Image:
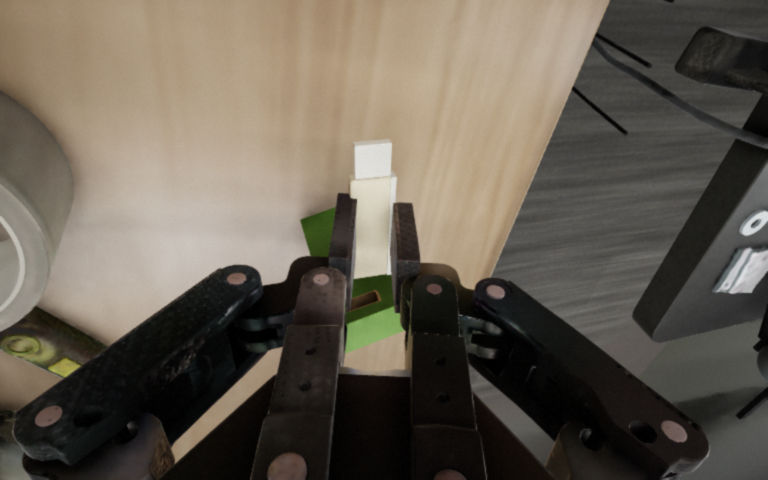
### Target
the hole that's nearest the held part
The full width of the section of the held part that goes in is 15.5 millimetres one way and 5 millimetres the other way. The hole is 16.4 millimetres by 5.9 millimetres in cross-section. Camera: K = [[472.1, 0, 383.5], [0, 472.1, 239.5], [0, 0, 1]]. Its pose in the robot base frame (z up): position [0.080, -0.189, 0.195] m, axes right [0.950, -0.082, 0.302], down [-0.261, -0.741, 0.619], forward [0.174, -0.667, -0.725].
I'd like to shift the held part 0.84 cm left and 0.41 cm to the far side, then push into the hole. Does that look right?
Not yet. Swing the held part's tail end 13.4° left and 2.0° to the near side, pivoting on its leading end. Twist it 3.3° counterclockwise, as seen from its tail end. Then make that move, and slide it straight in.
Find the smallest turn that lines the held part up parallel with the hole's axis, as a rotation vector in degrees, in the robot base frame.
[2, 0, 13]
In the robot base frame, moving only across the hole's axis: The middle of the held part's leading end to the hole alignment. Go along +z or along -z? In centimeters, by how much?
-z, 0.43 cm
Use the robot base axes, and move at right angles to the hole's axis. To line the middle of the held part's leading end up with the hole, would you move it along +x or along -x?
-x
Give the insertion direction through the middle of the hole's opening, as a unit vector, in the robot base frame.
[0.12, -0.99, 0.00]
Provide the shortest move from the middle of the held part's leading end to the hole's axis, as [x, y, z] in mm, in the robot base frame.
[-8.3, -1.0, -4.3]
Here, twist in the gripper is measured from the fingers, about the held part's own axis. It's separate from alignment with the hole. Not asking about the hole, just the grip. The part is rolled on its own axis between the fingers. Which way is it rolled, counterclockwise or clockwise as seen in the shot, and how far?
Counterclockwise, 14.4°
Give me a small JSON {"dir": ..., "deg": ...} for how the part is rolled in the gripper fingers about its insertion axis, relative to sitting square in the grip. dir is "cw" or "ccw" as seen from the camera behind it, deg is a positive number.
{"dir": "ccw", "deg": 14.4}
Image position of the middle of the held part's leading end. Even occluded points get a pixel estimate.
(370, 273)
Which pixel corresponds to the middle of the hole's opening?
(358, 302)
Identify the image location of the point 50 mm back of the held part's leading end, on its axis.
(372, 158)
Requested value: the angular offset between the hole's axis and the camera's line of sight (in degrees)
40.7°
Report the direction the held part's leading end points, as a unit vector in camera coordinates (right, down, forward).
[-0.02, 0.78, 0.62]
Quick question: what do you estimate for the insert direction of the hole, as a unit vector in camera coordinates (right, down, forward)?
[0.19, 0.71, 0.68]
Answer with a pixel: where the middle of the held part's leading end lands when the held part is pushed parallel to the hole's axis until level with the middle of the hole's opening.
(380, 302)
